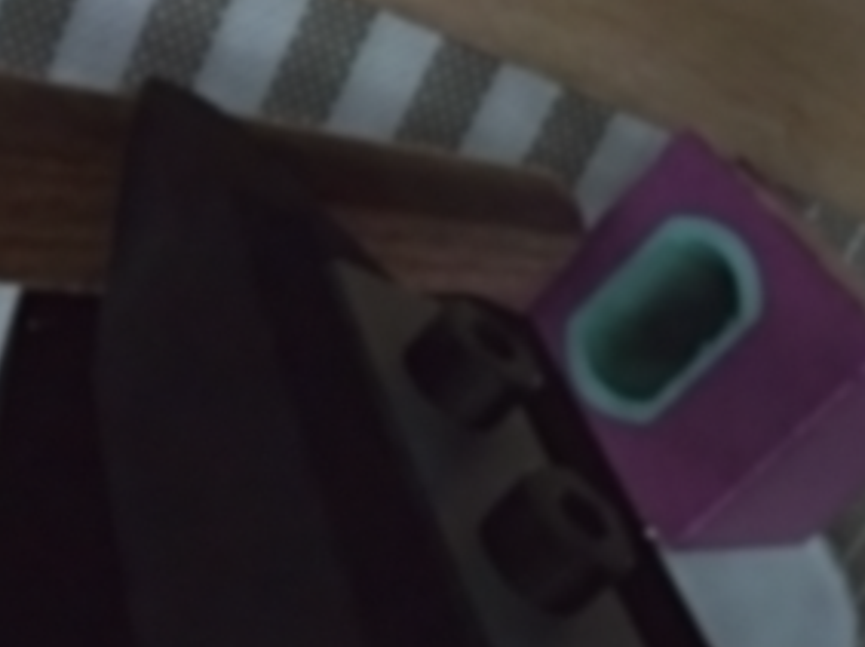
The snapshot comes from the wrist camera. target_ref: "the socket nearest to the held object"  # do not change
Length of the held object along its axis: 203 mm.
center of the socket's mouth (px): (660, 318)
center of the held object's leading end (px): (525, 245)
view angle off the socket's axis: 24.6°
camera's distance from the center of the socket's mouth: 13.6 cm
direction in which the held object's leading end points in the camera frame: [0.52, 0.08, 0.85]
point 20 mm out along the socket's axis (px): (583, 285)
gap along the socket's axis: 3 mm
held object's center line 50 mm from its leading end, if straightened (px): (246, 119)
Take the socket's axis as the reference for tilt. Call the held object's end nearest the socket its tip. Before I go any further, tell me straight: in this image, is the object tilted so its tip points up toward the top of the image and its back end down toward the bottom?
Yes
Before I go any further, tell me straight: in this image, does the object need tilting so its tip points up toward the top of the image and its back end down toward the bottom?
No
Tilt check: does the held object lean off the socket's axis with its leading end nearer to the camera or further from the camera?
further
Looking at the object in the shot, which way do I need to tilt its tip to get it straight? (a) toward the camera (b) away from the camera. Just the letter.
a
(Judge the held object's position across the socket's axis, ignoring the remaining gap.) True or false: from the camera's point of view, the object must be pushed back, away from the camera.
False
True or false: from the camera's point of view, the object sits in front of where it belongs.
False
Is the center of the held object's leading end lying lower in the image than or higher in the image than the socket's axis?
higher
